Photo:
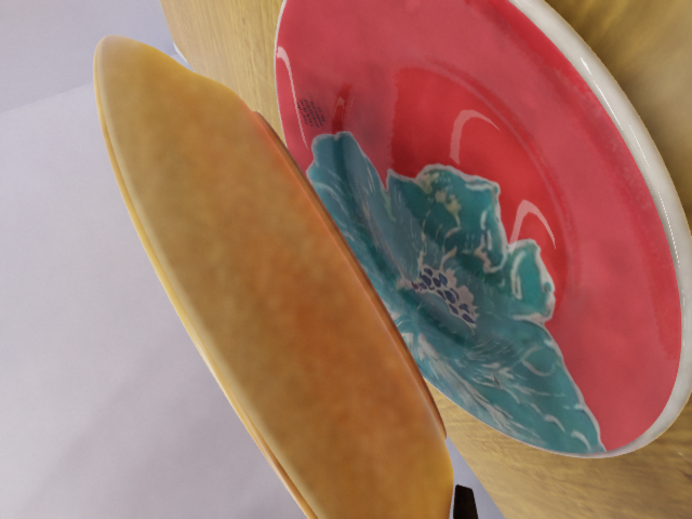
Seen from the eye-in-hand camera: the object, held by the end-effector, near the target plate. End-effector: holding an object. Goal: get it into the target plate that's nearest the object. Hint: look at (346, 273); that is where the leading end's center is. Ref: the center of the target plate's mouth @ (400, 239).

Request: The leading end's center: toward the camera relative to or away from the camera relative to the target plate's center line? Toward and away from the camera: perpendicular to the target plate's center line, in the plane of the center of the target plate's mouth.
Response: Toward
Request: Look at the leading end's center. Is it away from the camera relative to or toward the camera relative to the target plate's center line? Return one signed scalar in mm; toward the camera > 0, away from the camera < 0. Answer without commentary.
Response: 10.2
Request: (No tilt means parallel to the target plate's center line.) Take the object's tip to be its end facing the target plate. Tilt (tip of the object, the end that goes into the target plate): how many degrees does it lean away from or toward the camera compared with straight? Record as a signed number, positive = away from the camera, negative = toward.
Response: -13°
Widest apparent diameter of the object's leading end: 379 px
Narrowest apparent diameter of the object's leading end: 28 px
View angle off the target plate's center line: 64°
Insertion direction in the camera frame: [0.82, -0.48, 0.31]
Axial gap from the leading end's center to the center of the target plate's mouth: 33.1 mm
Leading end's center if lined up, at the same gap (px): (339, 276)
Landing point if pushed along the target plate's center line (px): (409, 234)
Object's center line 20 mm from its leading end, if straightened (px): (303, 299)
